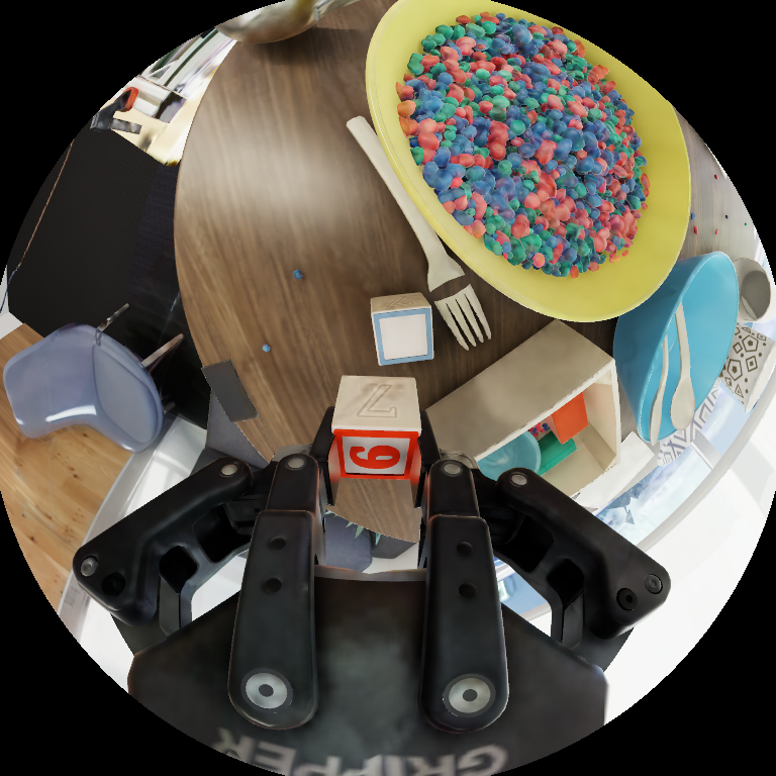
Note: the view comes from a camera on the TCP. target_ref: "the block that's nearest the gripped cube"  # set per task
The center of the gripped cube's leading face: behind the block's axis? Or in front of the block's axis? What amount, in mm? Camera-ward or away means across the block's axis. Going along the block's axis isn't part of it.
15.4 mm behind

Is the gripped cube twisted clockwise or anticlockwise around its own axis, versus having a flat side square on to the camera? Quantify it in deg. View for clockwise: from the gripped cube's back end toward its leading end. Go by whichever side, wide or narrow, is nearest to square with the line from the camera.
0 deg

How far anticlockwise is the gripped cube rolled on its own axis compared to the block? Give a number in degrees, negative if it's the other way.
-9

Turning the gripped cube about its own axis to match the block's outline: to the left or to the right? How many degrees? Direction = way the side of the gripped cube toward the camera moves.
9 deg left

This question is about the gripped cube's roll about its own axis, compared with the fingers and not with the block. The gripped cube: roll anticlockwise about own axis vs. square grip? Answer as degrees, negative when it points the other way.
0

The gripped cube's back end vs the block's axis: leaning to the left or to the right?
left

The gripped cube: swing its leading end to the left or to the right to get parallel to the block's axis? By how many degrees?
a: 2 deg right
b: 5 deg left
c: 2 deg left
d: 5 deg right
b

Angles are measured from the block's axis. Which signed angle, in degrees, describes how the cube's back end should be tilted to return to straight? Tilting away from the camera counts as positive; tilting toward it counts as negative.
-5°

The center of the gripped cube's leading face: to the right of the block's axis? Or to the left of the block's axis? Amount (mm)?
18.0 mm left

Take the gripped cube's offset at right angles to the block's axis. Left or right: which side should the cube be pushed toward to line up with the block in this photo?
right

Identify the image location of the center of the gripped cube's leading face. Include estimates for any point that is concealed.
(377, 403)

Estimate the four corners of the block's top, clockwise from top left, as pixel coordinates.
(372, 314), (430, 307), (433, 359), (380, 366)

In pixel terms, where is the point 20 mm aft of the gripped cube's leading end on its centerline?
(376, 437)

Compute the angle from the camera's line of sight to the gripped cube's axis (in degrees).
42

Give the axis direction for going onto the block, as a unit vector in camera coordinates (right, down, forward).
[-0.08, -0.54, 0.84]

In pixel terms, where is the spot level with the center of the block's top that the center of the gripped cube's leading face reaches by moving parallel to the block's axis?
(375, 370)

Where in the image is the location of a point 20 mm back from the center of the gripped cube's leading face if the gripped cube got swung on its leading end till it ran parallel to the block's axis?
(379, 433)
